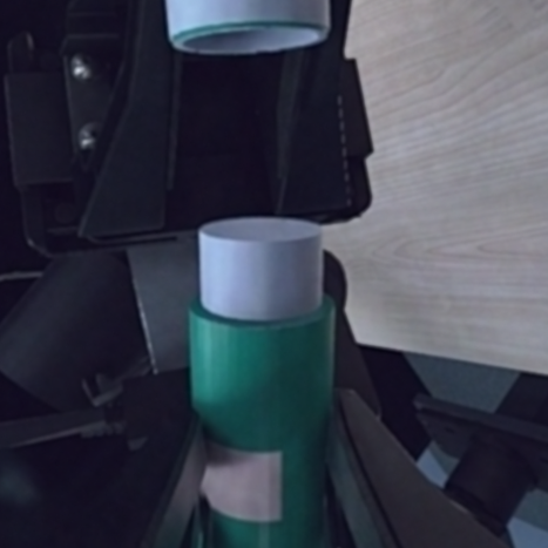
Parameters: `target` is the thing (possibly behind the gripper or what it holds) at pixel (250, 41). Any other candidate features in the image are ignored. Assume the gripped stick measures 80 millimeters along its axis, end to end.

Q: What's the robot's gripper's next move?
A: Tilt the gripped stick's back end 3° to the right, pivoting on its leading end. Move the gripped stick 3 mm further from the camera. Then guide it straight in.
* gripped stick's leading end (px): [261, 228]
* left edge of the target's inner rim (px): [182, 45]
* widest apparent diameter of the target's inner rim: 136 px
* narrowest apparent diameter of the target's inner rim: 22 px
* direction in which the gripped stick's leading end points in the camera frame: [0.00, -0.98, -0.21]
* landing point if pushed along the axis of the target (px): [250, 38]
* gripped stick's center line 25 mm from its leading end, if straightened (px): [270, 372]
